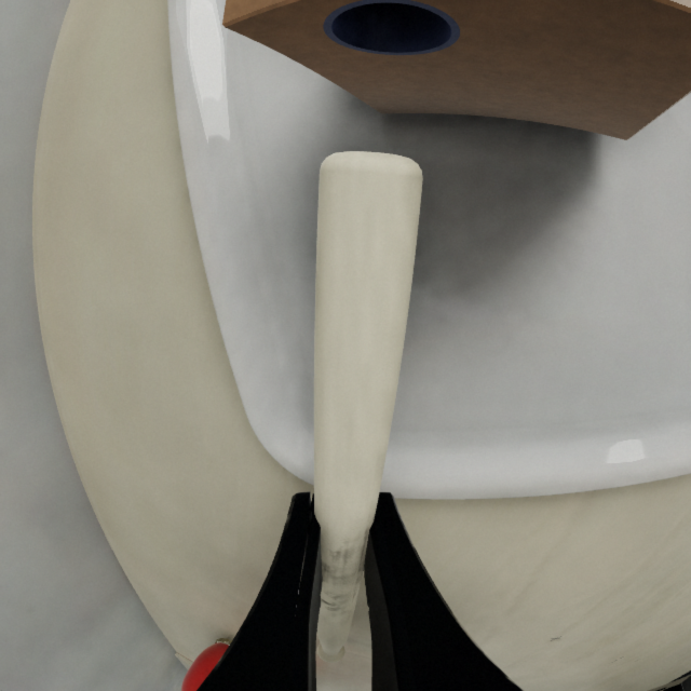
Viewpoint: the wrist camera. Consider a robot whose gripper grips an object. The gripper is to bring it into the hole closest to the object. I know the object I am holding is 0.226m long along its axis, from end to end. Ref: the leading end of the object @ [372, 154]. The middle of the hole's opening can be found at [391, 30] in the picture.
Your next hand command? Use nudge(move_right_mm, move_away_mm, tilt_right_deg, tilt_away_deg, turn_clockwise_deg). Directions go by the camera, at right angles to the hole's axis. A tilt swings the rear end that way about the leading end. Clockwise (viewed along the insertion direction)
nudge(1.9, -2.8, 1, -4, 0)
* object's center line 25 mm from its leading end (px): [360, 319]
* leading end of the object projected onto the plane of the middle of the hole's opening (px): [377, 38]
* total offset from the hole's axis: 3.4 mm
